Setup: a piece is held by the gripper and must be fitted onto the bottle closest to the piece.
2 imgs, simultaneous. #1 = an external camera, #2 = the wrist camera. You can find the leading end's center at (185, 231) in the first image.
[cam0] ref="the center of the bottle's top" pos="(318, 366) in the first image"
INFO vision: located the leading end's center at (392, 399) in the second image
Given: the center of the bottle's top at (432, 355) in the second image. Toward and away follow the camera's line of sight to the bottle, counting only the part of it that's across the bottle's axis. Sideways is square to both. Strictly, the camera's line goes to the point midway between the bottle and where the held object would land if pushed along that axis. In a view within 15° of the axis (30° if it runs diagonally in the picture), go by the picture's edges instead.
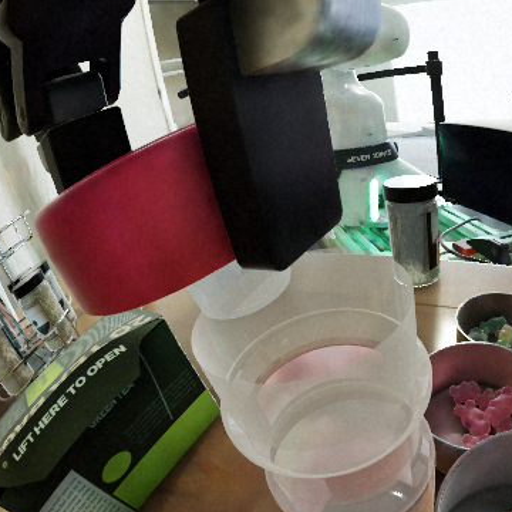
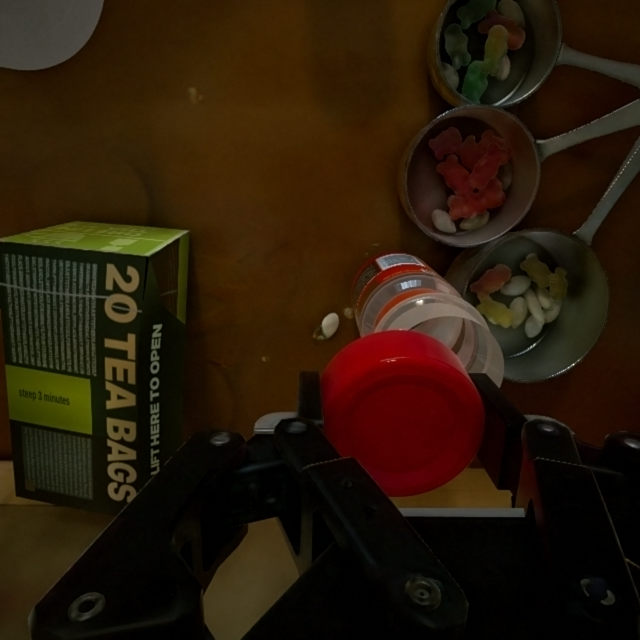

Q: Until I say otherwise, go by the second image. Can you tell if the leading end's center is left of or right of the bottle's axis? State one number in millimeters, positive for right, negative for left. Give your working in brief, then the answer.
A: Leading end at (392, 399), bottle at (432, 355)
Gap along the axis ≈ 35.5 mm
Pushed straight on, it lands at (379, 360)
Its miss has a component of 50.4 px left
Scale that way ≈ 2.43 px/mm
Offset = 50.4 / 2.43 = 20.7 mm
So: -20.7
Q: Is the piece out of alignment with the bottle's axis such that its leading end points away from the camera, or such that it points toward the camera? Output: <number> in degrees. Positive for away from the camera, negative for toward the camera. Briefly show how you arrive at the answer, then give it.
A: If it were straight, the piece would be seen about 28° from end-on
It's seen about 32° from end-on
Its tail end leans 32 - 28 = 4° away from the camera, so its leading end points toward the camera
So: -4
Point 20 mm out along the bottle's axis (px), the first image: (295, 292)
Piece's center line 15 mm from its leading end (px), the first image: (157, 166)
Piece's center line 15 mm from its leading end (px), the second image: (399, 424)
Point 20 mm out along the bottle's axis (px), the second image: (445, 374)
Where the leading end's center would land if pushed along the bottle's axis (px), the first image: (240, 358)
